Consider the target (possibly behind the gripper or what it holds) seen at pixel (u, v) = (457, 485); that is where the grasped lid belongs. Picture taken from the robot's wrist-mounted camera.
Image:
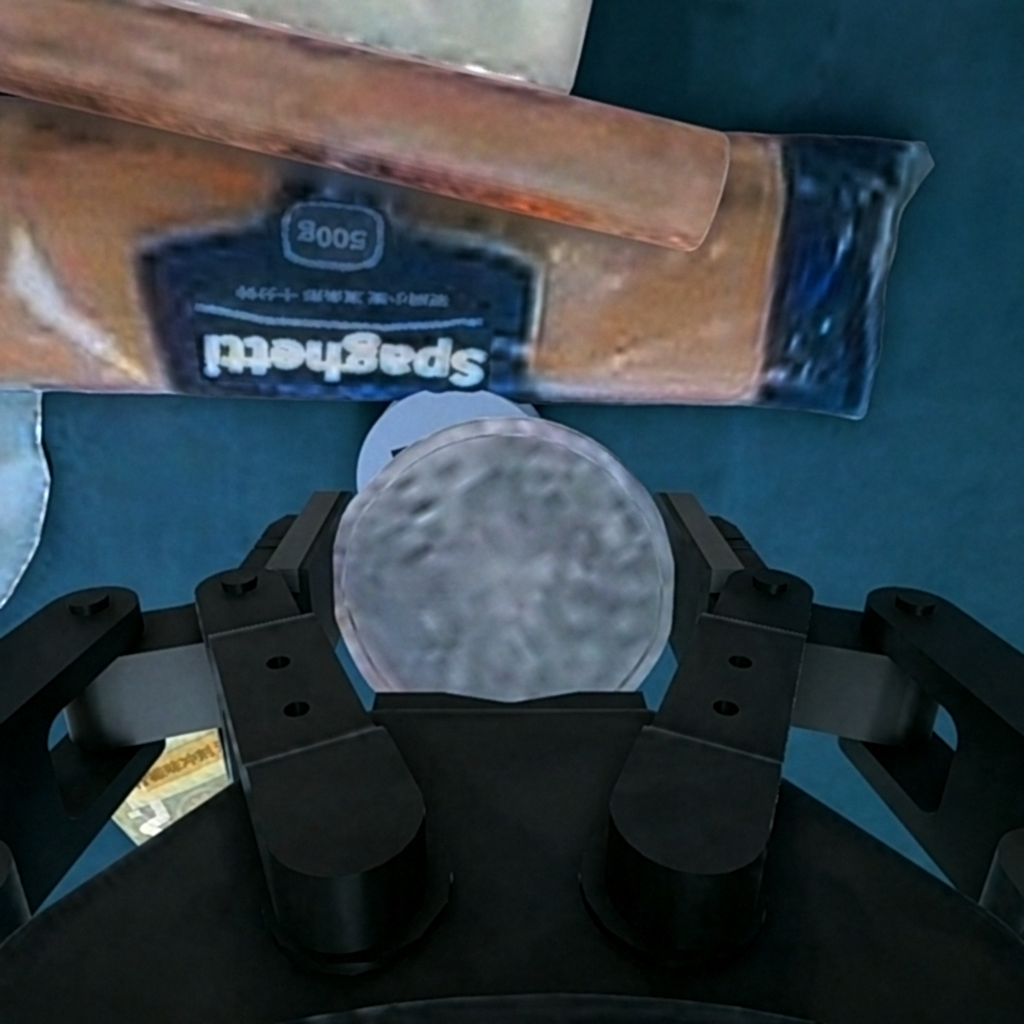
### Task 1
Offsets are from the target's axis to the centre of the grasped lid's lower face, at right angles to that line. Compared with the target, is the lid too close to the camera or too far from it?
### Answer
Too close
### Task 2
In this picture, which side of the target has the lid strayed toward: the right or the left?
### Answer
It has strayed toward the right.
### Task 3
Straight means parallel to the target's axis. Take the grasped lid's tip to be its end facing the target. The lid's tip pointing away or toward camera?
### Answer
away
